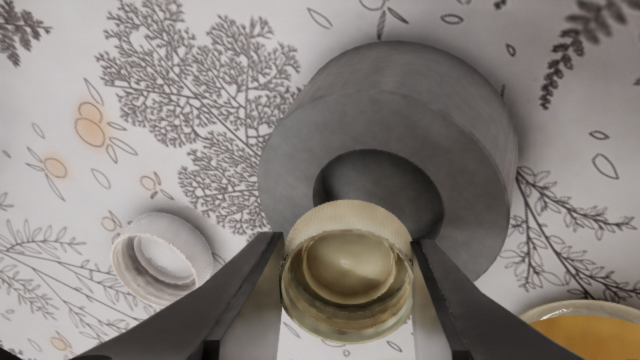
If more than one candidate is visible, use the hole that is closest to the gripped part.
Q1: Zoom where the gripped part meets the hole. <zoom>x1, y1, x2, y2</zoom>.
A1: <zoom>190, 50, 450, 310</zoom>
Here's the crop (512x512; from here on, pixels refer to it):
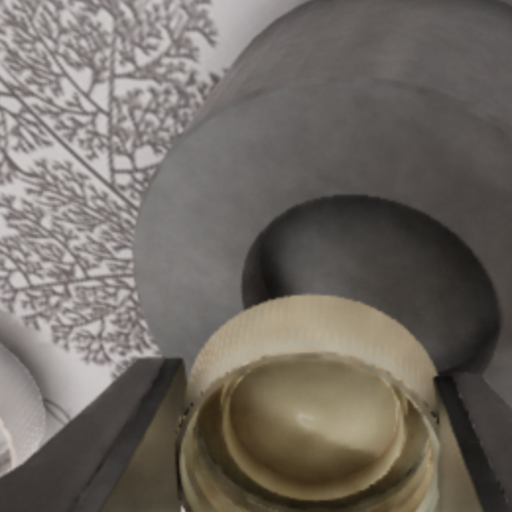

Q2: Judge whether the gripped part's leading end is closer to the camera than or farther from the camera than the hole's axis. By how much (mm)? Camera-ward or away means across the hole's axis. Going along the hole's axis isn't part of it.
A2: farther, 5.6 mm

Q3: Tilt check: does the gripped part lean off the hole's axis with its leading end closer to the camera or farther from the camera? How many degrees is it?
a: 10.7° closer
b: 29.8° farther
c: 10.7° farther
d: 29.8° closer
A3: c

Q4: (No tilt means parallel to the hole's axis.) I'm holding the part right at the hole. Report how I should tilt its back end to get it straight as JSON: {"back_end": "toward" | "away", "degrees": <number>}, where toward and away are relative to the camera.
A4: {"back_end": "away", "degrees": 10.7}

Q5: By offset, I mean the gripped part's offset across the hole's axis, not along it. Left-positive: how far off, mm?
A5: 1.5 mm

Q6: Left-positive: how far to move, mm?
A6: -1.5 mm

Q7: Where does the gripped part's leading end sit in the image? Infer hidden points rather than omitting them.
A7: (314, 405)

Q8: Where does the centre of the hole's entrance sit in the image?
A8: (367, 309)

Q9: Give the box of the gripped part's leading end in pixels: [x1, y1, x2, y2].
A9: [186, 292, 442, 508]

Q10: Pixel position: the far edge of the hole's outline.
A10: (328, 401)

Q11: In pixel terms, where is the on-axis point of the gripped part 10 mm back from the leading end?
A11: (311, 454)

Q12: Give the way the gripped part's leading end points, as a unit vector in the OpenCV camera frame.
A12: [0.07, -0.45, 0.89]

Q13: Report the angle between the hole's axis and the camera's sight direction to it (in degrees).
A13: 37.6°
